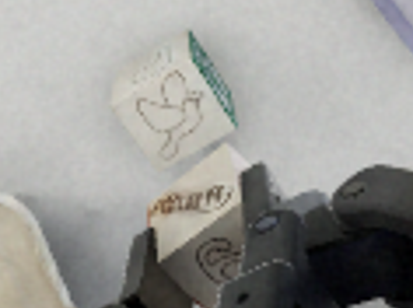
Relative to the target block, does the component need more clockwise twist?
Yes.

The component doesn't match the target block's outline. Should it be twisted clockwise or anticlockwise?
clockwise

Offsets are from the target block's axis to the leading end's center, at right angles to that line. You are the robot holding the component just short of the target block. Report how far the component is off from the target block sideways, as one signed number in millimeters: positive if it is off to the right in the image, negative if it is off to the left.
+10.1 mm

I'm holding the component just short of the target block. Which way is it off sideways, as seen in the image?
Right.

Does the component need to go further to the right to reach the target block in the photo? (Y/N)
N

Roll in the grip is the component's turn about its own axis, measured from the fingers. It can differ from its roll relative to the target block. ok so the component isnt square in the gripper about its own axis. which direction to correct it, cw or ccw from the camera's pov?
cw

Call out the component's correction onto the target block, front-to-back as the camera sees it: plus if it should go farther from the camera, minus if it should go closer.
-15.6 mm
